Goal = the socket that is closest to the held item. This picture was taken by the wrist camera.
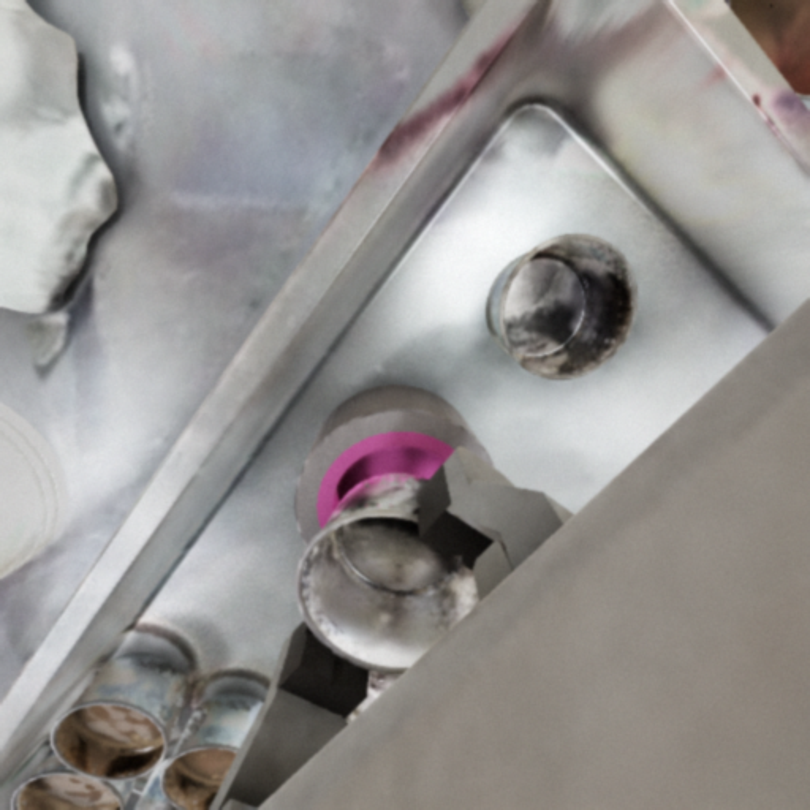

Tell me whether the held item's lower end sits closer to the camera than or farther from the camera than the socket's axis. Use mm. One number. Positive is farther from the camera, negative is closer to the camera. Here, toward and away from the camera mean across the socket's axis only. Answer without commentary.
0.0

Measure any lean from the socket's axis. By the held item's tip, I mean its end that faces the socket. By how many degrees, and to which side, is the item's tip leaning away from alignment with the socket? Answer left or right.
10 degrees, right

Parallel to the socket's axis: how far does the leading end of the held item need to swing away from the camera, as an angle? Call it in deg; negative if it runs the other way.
-2
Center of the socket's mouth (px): x=399, y=508
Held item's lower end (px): x=401, y=534
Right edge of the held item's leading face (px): x=471, y=534
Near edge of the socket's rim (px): x=393, y=446
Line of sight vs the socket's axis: 31°
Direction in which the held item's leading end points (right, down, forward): [0.11, -0.26, 0.96]

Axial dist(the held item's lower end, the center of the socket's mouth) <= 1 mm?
No
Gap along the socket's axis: 13.9 mm
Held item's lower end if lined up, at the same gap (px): x=402, y=534
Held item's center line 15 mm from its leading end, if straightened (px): x=405, y=572
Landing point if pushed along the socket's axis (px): x=398, y=508
